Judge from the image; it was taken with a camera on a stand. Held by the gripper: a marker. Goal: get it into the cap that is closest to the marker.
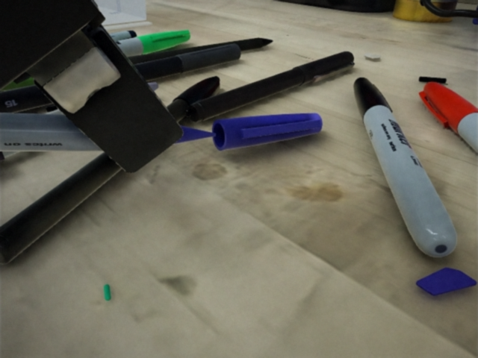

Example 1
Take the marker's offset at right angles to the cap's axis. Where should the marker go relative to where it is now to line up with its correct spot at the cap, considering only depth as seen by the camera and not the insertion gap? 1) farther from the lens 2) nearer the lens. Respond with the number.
1
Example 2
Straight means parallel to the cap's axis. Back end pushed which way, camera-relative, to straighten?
Toward the camera.
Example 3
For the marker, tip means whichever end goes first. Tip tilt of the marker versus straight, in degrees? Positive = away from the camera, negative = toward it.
-4.0°
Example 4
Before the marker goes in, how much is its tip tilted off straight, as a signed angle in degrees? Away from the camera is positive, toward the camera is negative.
-4.0°
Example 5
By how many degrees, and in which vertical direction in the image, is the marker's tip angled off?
7.2° down
